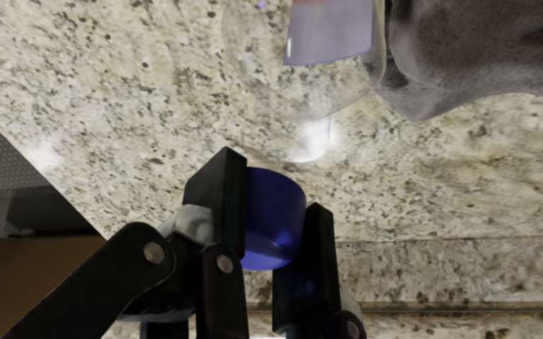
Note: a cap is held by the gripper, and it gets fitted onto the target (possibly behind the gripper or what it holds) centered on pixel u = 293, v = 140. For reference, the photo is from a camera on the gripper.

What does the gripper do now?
Move the cap 9.1 mm right and 6.6 mm away from the camera. Then push it straight on.

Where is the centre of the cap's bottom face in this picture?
(257, 195)

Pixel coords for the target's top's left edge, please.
(257, 135)

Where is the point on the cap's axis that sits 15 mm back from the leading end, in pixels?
(249, 236)

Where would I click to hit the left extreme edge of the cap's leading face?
(208, 187)

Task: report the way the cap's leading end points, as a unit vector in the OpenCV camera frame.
[0.14, -0.80, 0.59]

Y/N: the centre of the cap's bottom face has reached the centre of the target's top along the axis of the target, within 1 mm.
no

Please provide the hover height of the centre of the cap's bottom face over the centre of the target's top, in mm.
29.6 mm

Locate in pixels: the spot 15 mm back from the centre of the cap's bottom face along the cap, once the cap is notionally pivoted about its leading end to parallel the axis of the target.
(250, 237)

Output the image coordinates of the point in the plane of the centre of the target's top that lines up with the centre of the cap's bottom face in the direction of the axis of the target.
(269, 124)
